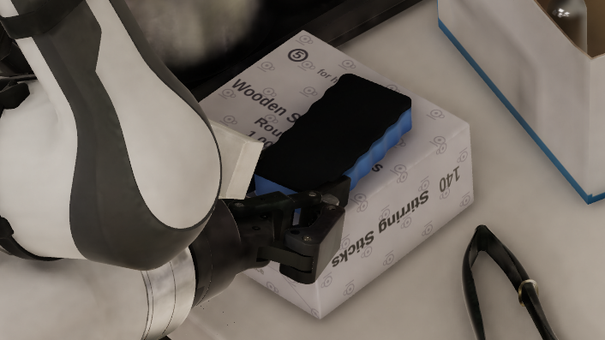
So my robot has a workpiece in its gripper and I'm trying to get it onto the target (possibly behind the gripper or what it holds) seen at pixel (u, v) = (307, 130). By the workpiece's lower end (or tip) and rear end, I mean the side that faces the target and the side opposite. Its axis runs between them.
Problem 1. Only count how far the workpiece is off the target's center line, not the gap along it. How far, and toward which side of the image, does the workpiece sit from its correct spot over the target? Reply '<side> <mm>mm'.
right 15.4mm

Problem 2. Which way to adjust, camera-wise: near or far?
Far.

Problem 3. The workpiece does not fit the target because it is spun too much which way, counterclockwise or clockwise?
counterclockwise

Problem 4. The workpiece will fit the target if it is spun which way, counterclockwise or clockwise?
clockwise
